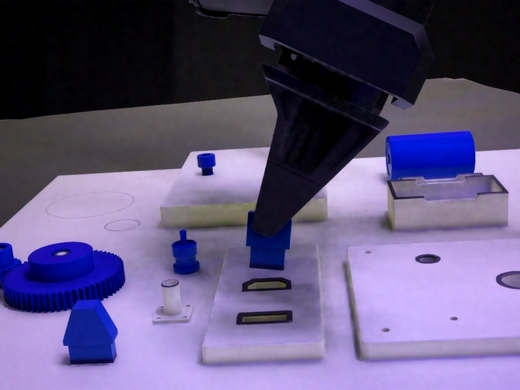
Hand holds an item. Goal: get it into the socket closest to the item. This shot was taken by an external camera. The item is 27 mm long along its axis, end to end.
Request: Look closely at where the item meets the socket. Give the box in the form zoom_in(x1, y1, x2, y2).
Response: zoom_in(220, 230, 320, 330)
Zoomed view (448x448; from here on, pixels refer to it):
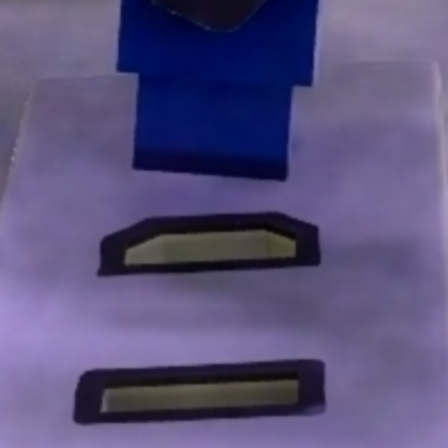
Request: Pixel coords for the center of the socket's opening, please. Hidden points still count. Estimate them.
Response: (210, 242)
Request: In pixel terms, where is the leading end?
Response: (211, 170)
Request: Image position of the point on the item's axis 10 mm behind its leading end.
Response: (218, 77)
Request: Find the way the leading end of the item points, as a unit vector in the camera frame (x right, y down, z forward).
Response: [-0.07, 1.00, 0.05]
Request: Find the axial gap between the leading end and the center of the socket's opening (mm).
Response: 8.3 mm
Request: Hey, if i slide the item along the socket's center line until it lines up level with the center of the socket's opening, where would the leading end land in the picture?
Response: (217, 242)
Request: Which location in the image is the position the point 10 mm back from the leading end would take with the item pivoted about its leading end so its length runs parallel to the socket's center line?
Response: (205, 82)
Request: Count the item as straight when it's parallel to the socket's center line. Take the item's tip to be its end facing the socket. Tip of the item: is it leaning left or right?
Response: Left.
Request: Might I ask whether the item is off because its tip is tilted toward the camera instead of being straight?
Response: Yes
